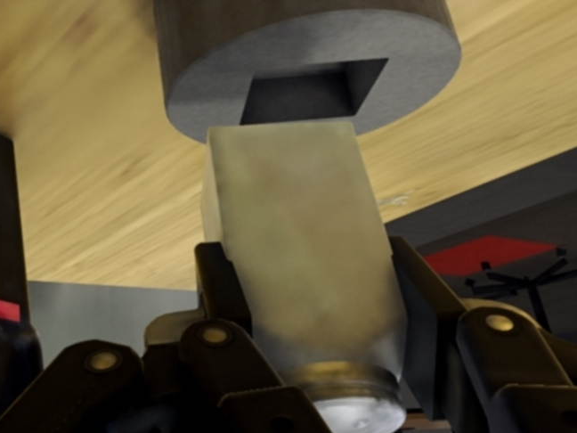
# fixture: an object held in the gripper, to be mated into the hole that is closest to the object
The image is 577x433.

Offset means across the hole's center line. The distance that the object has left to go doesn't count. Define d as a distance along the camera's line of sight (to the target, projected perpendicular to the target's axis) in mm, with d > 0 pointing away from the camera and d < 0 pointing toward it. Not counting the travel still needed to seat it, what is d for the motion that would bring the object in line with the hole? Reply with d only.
15.1
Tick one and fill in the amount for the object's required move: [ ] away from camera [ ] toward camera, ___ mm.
Away from camera, 15.1 mm
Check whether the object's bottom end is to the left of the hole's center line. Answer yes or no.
yes
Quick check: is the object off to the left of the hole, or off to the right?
It's off to the left.
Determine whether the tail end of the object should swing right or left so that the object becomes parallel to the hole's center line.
left
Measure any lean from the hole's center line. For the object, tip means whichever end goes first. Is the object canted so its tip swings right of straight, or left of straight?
Left
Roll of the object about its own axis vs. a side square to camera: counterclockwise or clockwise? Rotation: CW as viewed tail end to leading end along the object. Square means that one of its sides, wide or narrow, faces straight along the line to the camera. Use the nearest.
clockwise
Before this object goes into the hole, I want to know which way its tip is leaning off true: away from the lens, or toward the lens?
Away from the lens
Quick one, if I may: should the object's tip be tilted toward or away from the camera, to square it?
Toward
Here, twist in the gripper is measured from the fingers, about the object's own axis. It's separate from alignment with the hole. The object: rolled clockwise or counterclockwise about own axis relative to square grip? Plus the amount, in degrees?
clockwise, 1.9°
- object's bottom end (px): [270, 165]
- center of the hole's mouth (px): [308, 94]
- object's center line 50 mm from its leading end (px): [310, 353]
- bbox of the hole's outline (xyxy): [238, 57, 390, 125]
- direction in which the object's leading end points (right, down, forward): [-0.04, -0.76, 0.65]
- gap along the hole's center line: 25.0 mm
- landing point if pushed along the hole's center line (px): [255, 79]
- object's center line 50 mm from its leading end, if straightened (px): [308, 369]
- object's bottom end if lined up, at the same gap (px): [326, 176]
